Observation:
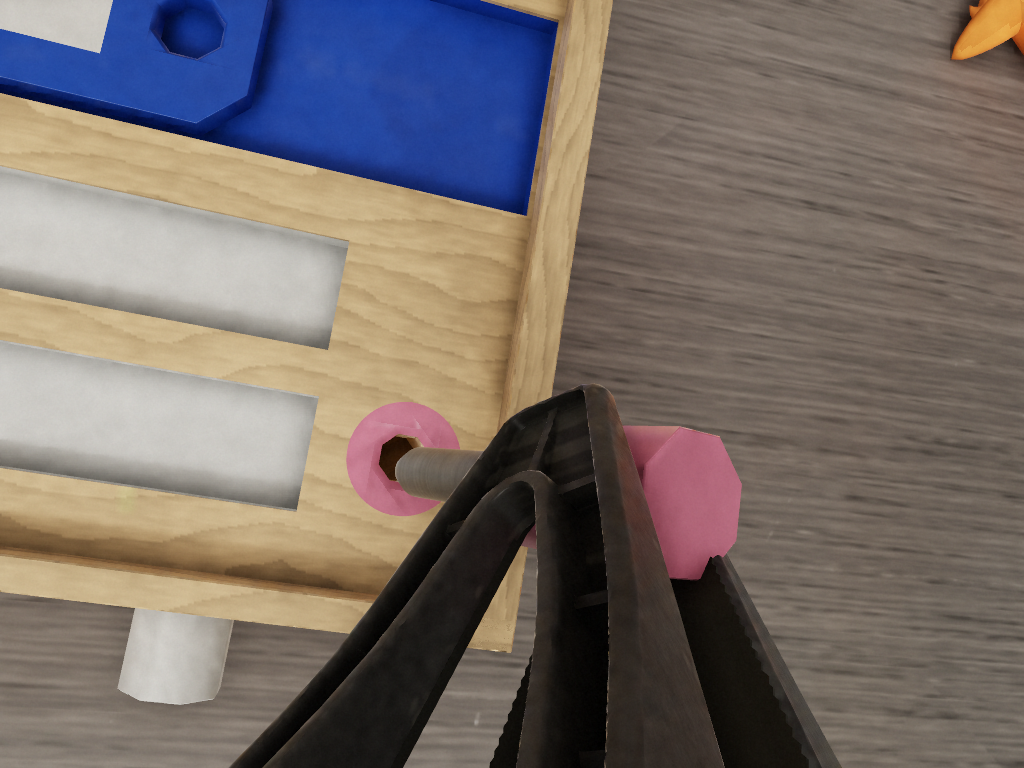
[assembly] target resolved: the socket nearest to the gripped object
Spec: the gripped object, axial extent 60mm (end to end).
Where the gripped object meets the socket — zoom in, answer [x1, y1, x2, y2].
[330, 410, 470, 550]
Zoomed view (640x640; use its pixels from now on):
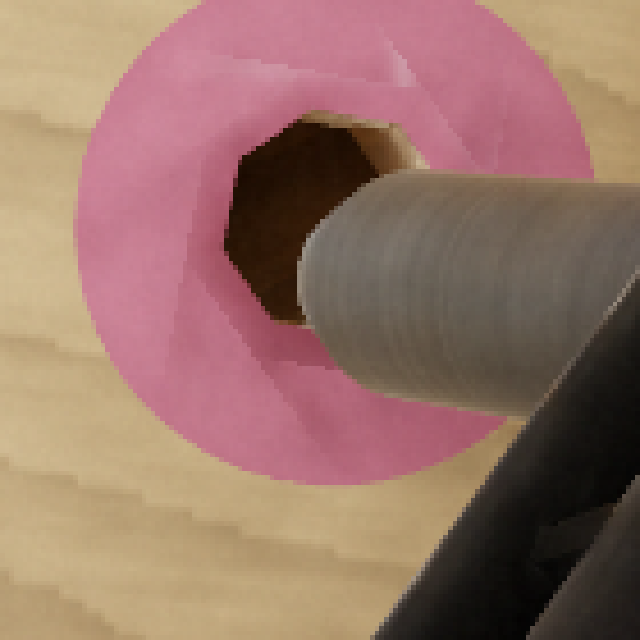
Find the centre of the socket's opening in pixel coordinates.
x=340, y=222
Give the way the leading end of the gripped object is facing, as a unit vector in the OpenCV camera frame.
[-0.59, 0.03, 0.81]
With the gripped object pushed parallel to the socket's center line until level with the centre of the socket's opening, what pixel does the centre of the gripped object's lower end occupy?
x=313, y=268
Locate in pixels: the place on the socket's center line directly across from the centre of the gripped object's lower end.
x=389, y=222
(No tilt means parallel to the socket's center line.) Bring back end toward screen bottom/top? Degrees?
Toward screen top, 3°
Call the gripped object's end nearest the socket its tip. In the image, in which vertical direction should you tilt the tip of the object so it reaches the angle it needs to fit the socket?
Down
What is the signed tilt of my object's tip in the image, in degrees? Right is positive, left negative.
-24°
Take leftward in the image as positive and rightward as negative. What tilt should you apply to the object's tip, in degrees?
-24°
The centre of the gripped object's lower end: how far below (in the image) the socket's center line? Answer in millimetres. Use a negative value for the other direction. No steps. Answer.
2
